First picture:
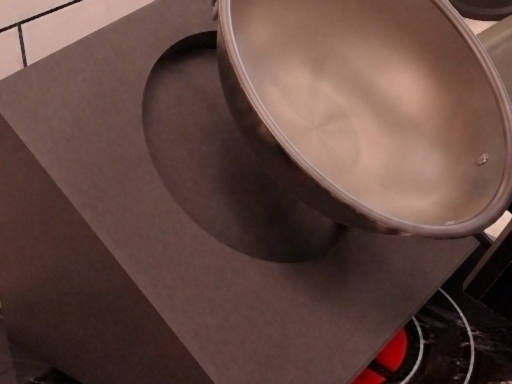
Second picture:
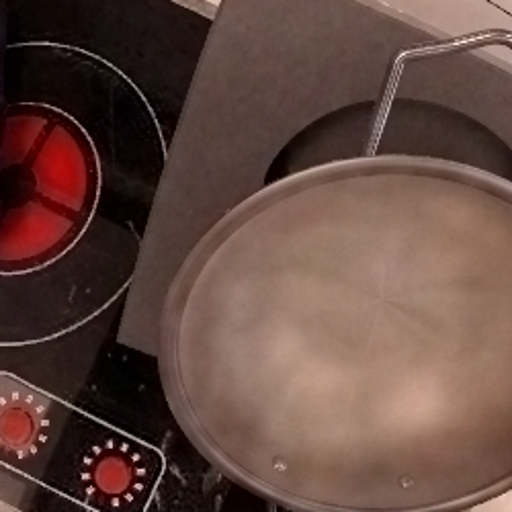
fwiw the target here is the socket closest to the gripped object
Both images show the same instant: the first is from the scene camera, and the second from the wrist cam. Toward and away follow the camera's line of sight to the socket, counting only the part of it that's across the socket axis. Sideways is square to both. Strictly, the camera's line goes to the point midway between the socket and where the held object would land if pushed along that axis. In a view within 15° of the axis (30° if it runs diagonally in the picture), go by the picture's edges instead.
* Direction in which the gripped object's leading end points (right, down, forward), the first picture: [-0.54, 0.48, 0.69]
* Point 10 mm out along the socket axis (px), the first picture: [277, 126]
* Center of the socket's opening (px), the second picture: [396, 237]
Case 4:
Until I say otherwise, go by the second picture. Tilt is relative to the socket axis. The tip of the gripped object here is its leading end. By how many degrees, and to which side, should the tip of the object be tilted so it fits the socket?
5° to the right
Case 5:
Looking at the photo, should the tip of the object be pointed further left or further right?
It should be pointed further right.
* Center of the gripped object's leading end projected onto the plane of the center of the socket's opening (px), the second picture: [385, 259]
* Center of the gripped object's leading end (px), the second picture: [382, 297]
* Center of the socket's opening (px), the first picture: [260, 142]
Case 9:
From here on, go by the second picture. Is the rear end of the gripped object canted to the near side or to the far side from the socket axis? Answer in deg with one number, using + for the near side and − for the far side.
-1
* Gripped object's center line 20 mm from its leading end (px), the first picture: [355, 91]
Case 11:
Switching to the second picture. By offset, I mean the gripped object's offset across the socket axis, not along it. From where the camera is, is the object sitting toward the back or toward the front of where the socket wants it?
back
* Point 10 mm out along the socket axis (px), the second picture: [395, 255]
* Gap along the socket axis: 20.0 mm
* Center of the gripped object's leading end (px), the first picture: [312, 129]
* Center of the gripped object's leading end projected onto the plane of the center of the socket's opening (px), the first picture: [275, 161]
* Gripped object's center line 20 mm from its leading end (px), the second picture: [386, 345]
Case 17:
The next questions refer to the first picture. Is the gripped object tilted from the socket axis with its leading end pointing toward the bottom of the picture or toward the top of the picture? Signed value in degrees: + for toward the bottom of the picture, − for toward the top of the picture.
+1
